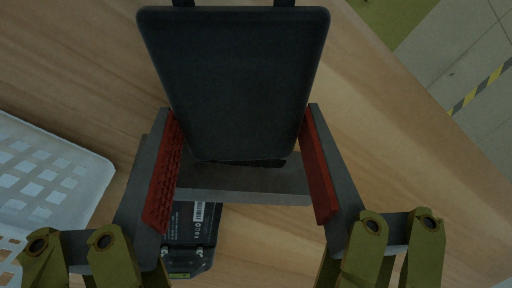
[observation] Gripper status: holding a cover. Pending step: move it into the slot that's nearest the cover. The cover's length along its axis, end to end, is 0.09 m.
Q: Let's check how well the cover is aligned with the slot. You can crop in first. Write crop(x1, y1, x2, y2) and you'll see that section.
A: crop(130, 0, 390, 260)
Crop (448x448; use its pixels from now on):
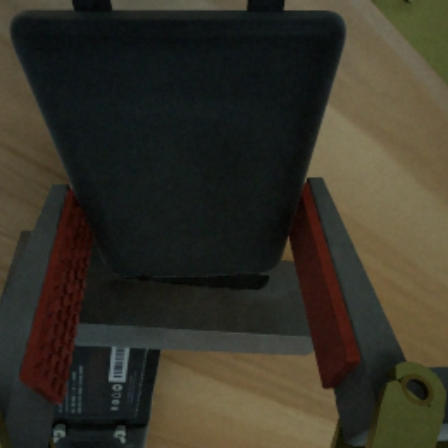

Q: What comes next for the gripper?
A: Tilt the cover's tail end 14.6° to the right, pivoting on its leading end. Move the cover 1 mm to the right and 4 mm further from the camera. Then push it straight in.

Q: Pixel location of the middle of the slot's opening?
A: (193, 276)

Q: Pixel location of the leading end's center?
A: (194, 271)

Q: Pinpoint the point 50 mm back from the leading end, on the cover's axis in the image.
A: (188, 170)

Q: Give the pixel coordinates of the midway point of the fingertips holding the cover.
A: (191, 197)

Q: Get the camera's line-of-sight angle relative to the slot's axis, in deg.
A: 30.1°

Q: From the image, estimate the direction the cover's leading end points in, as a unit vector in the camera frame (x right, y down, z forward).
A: [-0.02, 0.59, 0.81]

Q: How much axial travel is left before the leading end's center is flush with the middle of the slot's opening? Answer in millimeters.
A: 10 mm
